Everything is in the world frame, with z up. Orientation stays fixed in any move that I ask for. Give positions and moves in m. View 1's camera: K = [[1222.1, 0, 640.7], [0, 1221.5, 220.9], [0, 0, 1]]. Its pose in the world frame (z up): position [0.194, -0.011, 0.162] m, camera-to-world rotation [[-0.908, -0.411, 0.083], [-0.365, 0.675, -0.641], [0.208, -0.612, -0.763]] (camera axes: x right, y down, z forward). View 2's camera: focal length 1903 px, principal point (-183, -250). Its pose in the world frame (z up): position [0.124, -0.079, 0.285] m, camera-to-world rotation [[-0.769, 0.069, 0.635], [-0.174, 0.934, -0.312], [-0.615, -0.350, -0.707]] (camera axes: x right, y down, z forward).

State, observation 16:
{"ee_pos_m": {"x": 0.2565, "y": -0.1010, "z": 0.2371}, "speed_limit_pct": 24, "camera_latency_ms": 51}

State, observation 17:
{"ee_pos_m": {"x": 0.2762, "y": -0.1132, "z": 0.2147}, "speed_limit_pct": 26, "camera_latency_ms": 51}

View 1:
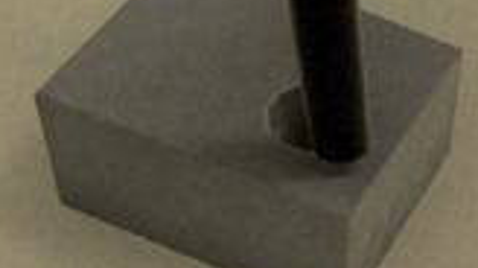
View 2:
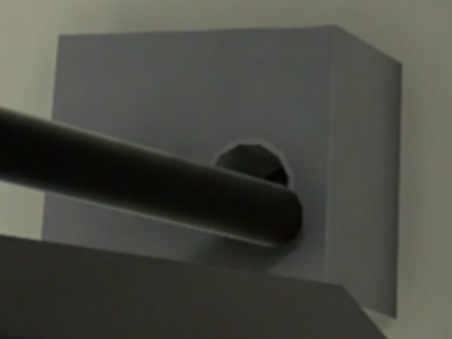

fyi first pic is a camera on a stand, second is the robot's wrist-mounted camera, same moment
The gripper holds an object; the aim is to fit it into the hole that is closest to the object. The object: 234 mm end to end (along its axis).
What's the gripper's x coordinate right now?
0.2762
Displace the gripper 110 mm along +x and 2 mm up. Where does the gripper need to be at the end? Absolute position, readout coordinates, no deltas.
{"x": 0.3862, "y": -0.1132, "z": 0.2167}
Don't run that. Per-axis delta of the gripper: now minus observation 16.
{"x": 0.0197, "y": -0.0122, "z": -0.0224}
